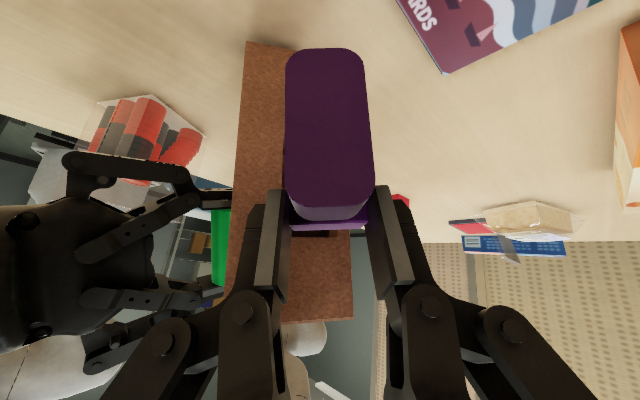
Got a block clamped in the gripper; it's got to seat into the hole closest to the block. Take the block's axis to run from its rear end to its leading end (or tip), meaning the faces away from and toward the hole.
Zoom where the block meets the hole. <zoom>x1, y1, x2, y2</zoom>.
<zoom>220, 20, 430, 230</zoom>
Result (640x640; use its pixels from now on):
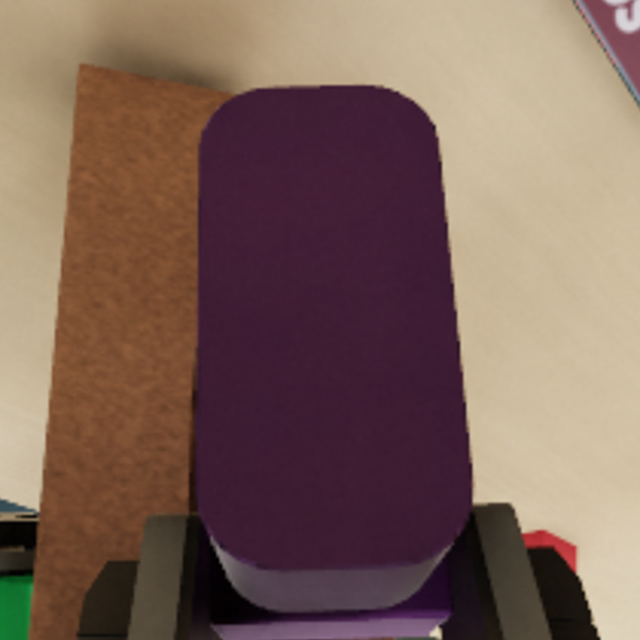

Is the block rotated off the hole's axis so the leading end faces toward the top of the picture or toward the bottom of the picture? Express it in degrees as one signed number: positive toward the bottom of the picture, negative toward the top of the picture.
0

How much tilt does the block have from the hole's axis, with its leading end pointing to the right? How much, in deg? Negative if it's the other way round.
14

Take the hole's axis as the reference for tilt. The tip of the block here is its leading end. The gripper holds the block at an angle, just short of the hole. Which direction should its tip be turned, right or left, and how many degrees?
Left, 14 degrees

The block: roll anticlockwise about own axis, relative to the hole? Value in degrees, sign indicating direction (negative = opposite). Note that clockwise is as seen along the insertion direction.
1
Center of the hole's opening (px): [273, 499]
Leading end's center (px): [318, 450]
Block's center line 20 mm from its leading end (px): [322, 391]
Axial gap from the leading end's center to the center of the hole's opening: 25.6 mm
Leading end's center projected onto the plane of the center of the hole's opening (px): [285, 500]
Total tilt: 14°
